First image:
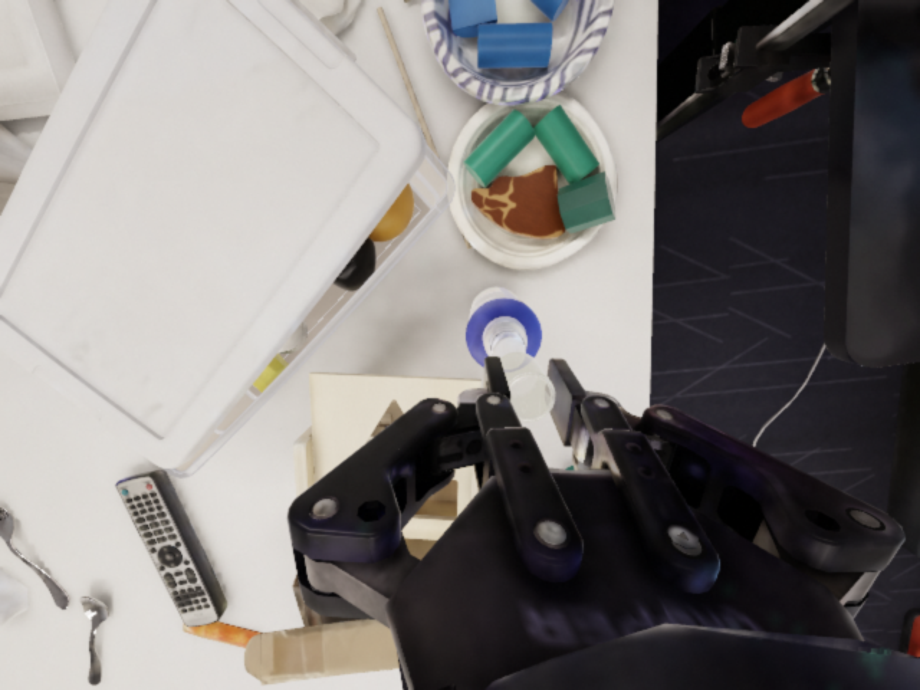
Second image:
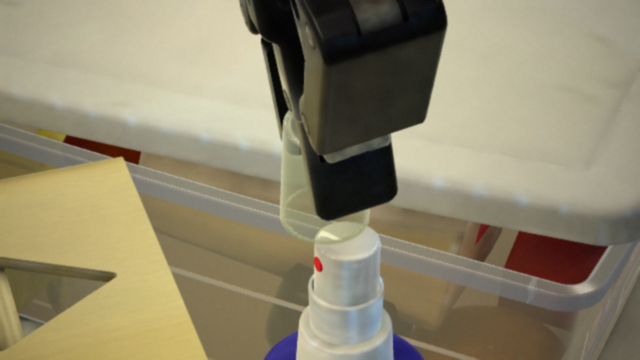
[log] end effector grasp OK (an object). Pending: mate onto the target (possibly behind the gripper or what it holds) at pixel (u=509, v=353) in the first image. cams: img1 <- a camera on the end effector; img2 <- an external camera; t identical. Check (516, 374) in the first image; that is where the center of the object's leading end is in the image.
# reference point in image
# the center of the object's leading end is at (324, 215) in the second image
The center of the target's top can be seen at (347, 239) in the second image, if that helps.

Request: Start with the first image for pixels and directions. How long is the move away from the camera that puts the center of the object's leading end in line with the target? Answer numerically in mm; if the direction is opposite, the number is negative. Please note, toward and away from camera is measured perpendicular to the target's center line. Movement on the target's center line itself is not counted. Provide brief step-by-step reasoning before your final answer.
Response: The first image: leading end at (516, 374), target at (509, 353)
The second image: leading end at (324, 215), target at (347, 239)
Let g be the gap along the axis, d the offset away from the first image's camera, and s the offset to the right in the first image
s ≈ 0.0 mm
In the first image it looks 11.1 mm out along the axis: 0.25 g + 0.97 d = 11.1
In the second image it looks 6.4 mm out along the axis: 0.78 g - 0.41 d - 0.47 s = 6.4
Solving: g = 12.5 mm, d = 8.2 mm
Answer: -8.2

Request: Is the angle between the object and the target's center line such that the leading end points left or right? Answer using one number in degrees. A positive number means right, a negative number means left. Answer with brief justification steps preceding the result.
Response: Leading end at (516, 374)
30 mm back along its center line: (528, 396)
If it were straight, that would be at (523, 395)
The difference has a component of 4.2 px right
At about 2.39 px/mm, that's 4.2 / 2.39 = 1.8 mm
Its back end leans asin(1.8 / 30) = 3° that way, so its leading end points left
Answer: -3
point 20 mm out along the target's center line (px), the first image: (512, 363)
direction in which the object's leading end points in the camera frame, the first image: [-0.02, -0.22, 0.97]
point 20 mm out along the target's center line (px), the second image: (348, 181)
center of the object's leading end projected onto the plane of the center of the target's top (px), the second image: (324, 251)
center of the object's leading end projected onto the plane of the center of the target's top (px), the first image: (514, 368)

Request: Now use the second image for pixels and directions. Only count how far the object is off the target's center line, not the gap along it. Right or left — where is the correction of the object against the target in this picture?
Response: Right
